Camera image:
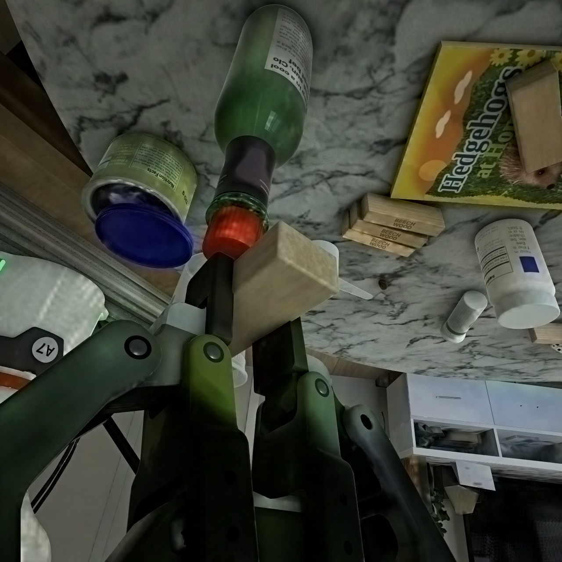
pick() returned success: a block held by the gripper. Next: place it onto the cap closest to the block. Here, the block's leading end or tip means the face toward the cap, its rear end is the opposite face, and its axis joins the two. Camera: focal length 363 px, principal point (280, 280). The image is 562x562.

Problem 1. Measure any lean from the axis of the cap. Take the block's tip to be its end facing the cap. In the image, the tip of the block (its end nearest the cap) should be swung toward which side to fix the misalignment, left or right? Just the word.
right

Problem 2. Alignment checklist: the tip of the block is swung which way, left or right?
left

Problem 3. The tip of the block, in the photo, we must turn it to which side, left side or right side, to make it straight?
right

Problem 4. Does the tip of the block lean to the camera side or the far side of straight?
It leans to the far side, by 6.4°.

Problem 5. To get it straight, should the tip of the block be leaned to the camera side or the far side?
Lean it 6.4° to the camera side.

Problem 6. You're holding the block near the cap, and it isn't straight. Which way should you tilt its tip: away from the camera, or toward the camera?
toward

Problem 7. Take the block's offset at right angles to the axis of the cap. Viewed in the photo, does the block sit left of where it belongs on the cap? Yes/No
No

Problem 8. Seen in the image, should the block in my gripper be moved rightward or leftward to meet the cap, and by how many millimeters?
Leftward, 7.7 mm
